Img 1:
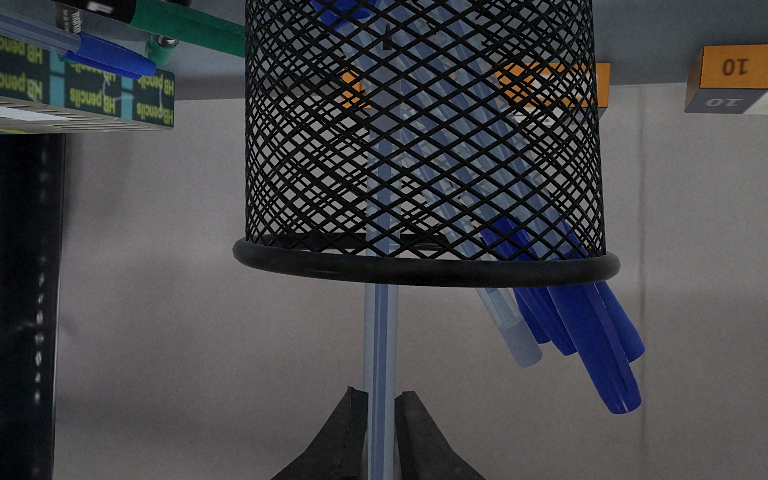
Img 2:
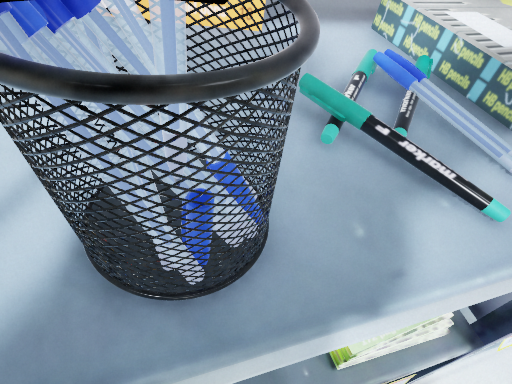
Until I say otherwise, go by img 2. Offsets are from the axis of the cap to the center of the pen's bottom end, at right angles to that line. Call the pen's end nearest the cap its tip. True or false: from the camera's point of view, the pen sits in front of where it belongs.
False
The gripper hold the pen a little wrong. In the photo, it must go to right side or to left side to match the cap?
Right side
